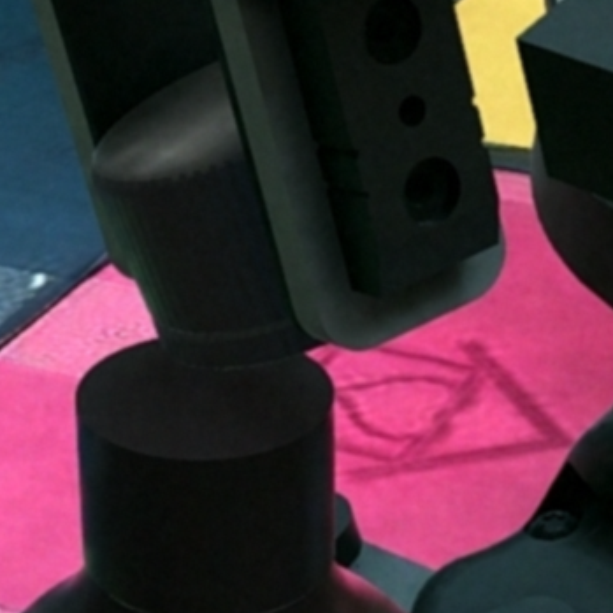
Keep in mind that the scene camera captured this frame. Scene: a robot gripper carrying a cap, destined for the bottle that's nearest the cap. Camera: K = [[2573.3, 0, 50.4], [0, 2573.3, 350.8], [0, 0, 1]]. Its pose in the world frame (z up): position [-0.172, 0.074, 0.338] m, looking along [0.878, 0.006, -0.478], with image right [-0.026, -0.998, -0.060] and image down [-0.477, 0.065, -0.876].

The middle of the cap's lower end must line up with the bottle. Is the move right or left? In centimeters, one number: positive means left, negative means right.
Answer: 1.13
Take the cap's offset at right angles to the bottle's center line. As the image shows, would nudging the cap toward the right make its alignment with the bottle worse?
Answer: Yes
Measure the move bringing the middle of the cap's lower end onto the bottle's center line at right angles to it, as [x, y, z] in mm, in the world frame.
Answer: [-1.6, 11.5, 0.0]
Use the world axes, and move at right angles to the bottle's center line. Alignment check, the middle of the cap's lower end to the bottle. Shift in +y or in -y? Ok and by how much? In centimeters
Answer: 1.15 cm +y
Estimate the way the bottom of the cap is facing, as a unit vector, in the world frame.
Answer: [-0.10, -0.34, -0.93]
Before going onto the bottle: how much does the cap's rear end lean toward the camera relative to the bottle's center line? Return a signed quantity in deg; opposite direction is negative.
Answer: -4
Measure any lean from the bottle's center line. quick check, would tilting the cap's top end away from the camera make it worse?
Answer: yes
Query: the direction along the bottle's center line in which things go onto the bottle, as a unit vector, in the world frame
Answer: [0.00, 0.00, -1.00]
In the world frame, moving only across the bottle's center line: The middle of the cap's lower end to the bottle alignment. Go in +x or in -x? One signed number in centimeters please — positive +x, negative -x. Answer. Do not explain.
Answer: -0.16
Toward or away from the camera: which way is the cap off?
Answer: Away from the camera
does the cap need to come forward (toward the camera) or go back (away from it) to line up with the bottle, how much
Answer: forward, 2.6 mm
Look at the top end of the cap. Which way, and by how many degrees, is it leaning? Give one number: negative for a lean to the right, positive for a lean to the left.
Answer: +20°
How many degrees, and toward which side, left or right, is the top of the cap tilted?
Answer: 20 degrees, left
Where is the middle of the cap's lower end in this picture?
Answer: [308, 291]
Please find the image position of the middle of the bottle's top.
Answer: [204, 392]
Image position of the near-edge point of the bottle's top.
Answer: [203, 460]
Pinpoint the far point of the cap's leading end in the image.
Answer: [308, 231]
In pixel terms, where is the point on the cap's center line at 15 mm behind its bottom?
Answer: [256, 168]
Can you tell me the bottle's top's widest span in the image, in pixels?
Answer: 259
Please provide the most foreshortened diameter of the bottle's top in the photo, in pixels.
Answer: 128
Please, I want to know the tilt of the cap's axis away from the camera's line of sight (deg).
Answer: 68
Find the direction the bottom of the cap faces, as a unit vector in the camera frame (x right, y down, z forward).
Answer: [0.40, 0.84, 0.36]
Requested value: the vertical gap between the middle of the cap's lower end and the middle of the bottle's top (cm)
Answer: 1.05
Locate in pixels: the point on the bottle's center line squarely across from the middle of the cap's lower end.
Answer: [201, 305]
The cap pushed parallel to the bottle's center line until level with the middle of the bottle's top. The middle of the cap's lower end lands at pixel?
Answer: [309, 378]
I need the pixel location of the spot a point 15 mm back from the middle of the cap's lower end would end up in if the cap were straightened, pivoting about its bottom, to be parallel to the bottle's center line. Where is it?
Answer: [307, 162]
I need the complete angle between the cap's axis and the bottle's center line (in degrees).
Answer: 21
